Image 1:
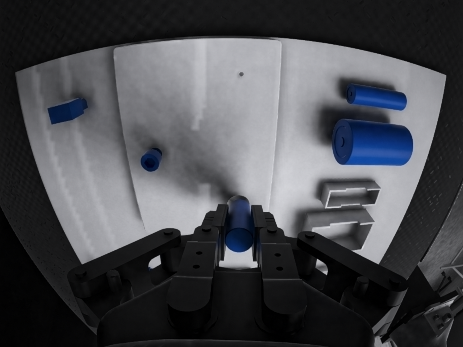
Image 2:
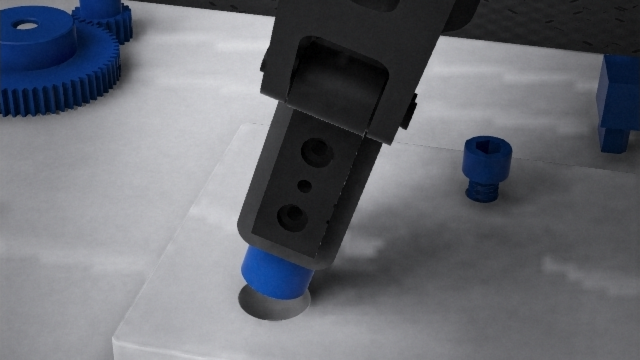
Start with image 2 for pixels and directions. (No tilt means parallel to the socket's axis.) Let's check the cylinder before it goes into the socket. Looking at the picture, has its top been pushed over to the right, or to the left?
Right

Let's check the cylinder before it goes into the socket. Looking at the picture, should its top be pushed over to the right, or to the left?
Left

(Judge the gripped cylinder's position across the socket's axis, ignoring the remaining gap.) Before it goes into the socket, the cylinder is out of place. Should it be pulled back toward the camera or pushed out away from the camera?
Pushed out

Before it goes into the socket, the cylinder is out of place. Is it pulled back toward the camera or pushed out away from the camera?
Pulled back

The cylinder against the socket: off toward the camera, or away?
toward the camera
